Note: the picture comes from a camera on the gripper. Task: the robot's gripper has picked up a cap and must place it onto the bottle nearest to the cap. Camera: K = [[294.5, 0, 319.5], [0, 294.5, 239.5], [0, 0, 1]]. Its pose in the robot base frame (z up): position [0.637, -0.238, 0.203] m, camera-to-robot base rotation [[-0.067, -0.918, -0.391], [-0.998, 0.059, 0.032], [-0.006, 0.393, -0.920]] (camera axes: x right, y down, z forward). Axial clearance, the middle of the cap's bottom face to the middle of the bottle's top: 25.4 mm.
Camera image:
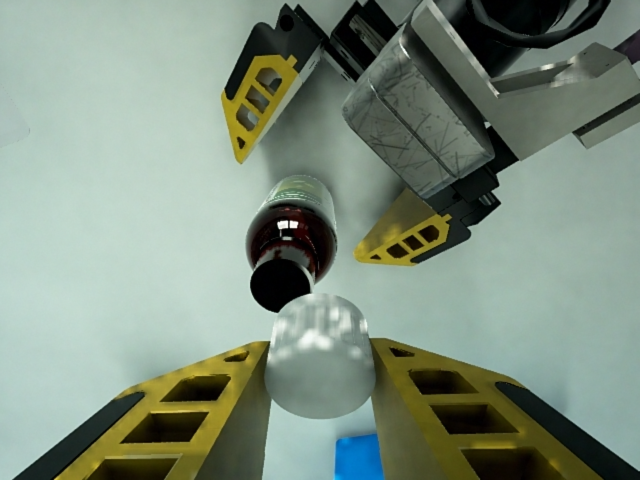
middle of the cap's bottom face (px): [320, 331]
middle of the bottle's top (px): [282, 287]
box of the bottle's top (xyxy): [249, 258, 314, 313]
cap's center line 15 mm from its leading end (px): [320, 370]
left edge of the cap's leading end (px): [273, 326]
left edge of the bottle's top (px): [249, 283]
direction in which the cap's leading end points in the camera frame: [0.01, -0.42, 0.91]
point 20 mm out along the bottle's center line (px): [274, 319]
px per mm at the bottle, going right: 2.5
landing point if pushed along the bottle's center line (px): [320, 288]
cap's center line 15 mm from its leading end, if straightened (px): [320, 368]
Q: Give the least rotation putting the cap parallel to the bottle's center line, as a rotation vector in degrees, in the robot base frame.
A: [0, 2, 0]
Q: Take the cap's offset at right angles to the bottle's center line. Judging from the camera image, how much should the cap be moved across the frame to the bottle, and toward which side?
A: 15 mm toward the left
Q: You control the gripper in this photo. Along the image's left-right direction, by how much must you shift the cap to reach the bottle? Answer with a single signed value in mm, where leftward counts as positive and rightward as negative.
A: +15 mm
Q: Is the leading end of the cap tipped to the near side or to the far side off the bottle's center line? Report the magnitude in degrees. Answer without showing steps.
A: near side, 2 degrees
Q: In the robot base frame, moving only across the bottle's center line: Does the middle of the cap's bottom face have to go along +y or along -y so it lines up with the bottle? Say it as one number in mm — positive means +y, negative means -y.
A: 15
